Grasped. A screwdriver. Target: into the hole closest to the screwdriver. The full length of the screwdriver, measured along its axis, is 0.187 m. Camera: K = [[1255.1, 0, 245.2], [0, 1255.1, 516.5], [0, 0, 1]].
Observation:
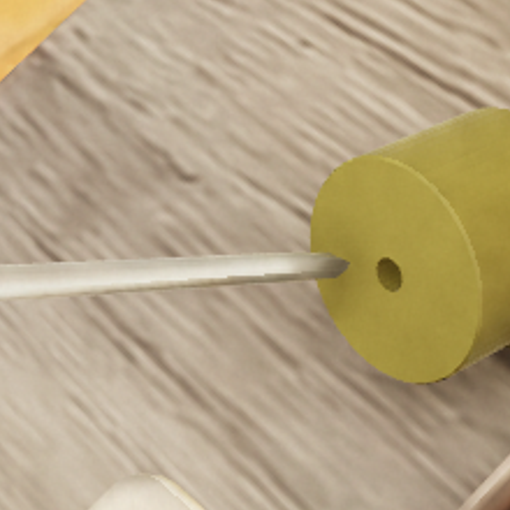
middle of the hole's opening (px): (389, 274)
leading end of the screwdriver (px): (347, 264)
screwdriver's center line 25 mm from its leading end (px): (245, 269)
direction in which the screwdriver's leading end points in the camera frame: [0.72, -0.17, 0.67]
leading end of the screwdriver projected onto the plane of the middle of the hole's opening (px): (352, 261)

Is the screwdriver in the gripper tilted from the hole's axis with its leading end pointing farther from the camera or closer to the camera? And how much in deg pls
11 deg farther

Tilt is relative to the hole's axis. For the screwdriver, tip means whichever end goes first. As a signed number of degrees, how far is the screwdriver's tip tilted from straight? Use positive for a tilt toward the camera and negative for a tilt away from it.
-11°

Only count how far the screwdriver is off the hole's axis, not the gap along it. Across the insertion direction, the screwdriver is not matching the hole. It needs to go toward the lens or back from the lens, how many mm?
Toward the lens, 8 mm.

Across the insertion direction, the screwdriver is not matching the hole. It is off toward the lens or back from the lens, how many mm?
Back from the lens, 8 mm.
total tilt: 18 deg
